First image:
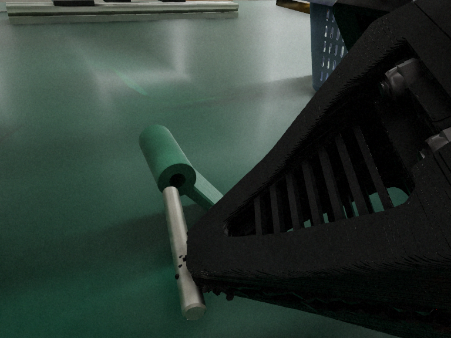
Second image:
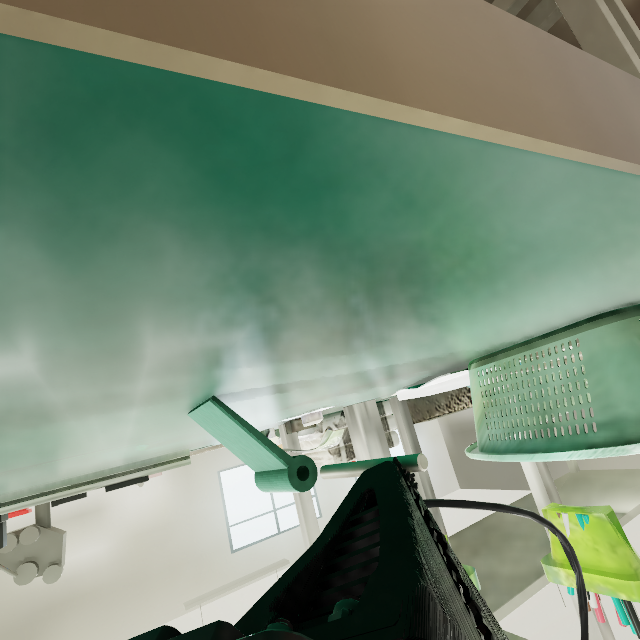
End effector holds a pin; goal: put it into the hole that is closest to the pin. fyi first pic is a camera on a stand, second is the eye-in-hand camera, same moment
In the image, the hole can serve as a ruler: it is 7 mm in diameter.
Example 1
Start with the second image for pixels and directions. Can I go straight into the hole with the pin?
Not yet. Swing the pin's back end 9 degrees nearer to the camera, pivoting on its leading end. Shift the pin 5.7 mm nearer to the camera. Then slide it straight in.
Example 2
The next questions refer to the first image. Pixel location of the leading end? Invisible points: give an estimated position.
[170, 192]
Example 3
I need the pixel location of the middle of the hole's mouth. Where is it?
[177, 180]
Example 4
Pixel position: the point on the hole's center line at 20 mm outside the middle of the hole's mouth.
[192, 209]
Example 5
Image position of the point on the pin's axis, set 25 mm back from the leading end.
[178, 235]
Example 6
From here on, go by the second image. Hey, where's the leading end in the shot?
[323, 472]
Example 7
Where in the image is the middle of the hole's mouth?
[303, 473]
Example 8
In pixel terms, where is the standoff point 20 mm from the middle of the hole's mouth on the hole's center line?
[325, 471]
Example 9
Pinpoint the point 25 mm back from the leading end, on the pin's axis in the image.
[363, 468]
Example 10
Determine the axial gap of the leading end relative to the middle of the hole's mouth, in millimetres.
9.4
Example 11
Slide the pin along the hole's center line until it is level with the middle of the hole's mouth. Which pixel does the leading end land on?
[313, 473]
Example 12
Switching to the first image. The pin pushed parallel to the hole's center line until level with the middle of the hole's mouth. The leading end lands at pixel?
[164, 179]
